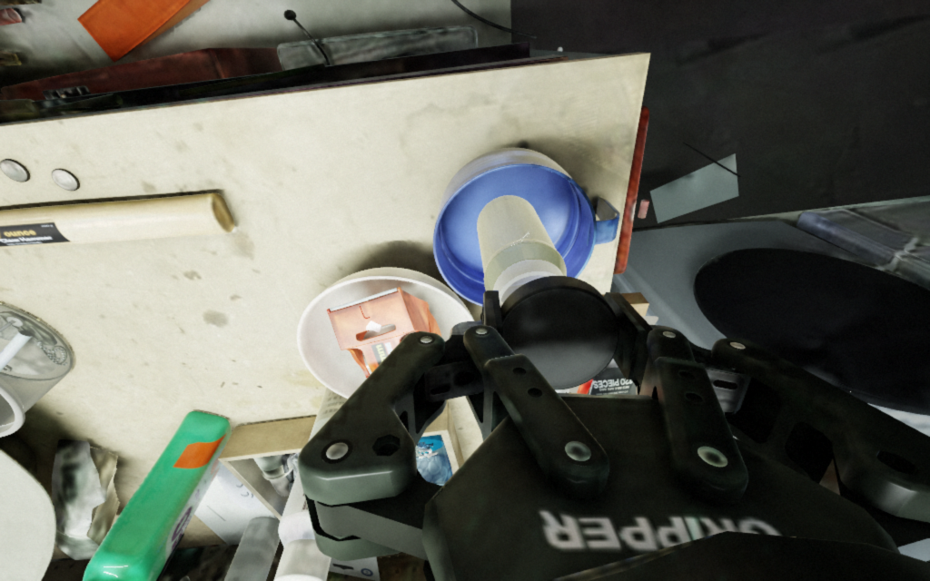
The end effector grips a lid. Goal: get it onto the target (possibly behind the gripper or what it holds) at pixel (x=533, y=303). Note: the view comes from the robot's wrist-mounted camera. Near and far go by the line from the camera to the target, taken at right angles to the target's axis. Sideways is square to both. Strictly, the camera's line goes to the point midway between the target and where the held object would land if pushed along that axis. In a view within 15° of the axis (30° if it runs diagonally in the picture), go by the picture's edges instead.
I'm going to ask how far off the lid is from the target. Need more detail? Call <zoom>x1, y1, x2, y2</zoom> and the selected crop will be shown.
<zoom>420, 170, 680, 430</zoom>
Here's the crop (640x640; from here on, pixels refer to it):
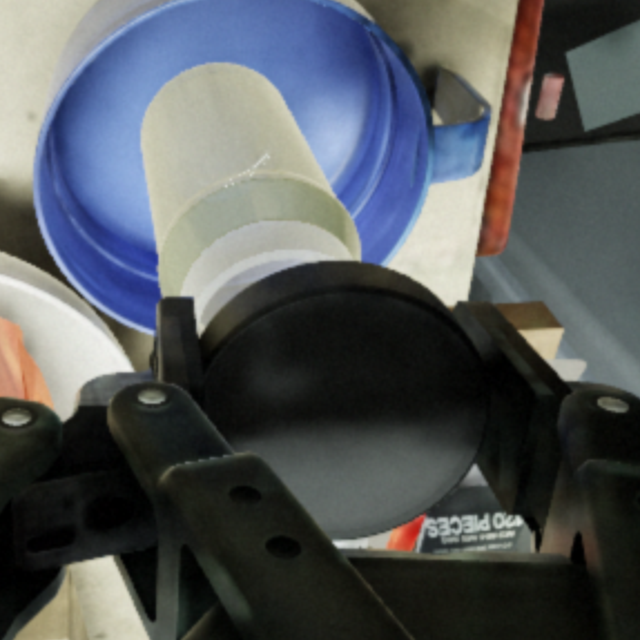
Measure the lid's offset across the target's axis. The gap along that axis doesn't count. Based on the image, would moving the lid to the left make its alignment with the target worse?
No
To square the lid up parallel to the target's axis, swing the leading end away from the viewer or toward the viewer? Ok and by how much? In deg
toward, 11°
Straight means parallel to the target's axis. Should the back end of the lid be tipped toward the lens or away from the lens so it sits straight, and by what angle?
Away from the lens, 11°
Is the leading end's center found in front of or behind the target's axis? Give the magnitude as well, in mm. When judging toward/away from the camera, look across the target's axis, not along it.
in front, 10.4 mm
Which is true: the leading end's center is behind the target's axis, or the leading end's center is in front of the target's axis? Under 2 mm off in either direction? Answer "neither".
in front
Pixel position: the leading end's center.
(326, 389)
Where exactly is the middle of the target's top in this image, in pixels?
(279, 328)
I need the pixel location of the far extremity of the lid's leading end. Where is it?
(363, 497)
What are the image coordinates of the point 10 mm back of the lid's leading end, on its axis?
(336, 420)
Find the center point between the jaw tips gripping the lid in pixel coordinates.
(313, 339)
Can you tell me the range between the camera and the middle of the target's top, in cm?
19.2 cm
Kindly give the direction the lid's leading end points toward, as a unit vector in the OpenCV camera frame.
[0.05, -0.41, 0.91]
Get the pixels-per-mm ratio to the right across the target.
4.7
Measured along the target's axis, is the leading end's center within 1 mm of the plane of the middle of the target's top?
no
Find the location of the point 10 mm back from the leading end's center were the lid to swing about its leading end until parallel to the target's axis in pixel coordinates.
(340, 428)
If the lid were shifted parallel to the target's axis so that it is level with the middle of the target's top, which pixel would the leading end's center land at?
(287, 285)
